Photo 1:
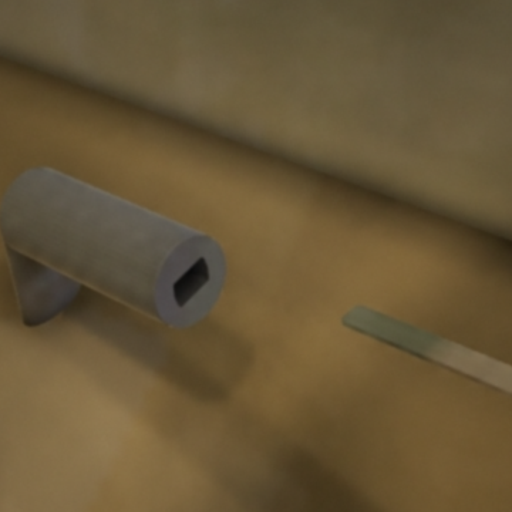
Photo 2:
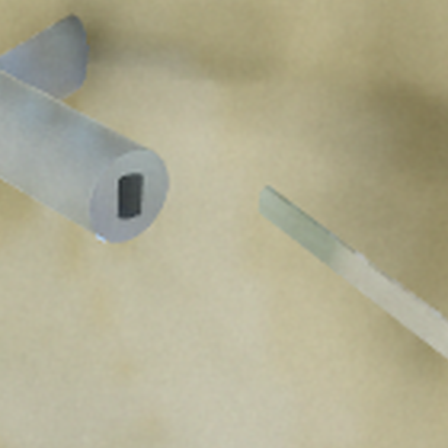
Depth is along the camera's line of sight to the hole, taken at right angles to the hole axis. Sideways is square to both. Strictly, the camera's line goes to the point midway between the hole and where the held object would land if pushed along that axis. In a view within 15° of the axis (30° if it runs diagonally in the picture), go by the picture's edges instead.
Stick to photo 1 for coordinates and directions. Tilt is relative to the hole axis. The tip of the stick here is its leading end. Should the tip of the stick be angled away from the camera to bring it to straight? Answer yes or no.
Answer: no
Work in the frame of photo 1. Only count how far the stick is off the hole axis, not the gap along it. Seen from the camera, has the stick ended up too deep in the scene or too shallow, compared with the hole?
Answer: Too deep
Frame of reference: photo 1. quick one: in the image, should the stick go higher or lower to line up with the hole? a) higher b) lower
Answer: b
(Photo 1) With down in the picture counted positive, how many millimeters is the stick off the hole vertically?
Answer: -5.8 mm
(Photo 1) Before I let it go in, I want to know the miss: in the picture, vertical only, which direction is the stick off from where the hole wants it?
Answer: Up
